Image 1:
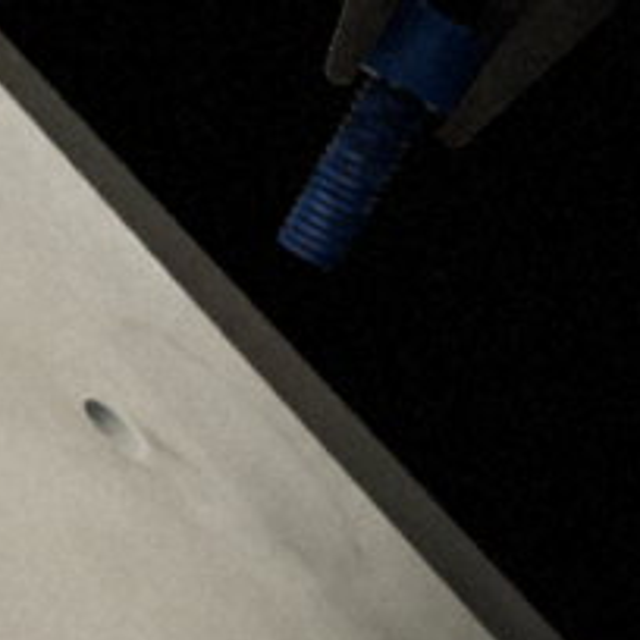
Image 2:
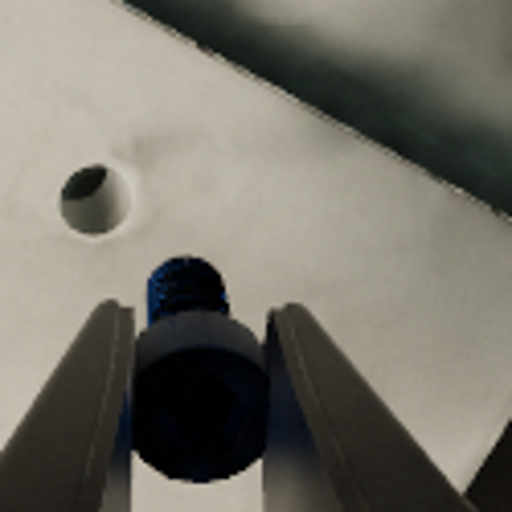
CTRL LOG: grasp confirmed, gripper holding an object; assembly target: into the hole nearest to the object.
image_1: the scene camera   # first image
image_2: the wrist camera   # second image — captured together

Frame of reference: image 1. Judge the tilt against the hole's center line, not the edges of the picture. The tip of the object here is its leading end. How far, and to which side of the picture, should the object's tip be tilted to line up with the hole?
14° to the left
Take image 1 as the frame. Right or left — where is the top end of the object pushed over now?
It is pushed over to the left.
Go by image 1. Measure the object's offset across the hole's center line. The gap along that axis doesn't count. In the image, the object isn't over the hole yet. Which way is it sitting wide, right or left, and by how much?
Right, 2.5 mm
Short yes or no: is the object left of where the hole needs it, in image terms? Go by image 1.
No
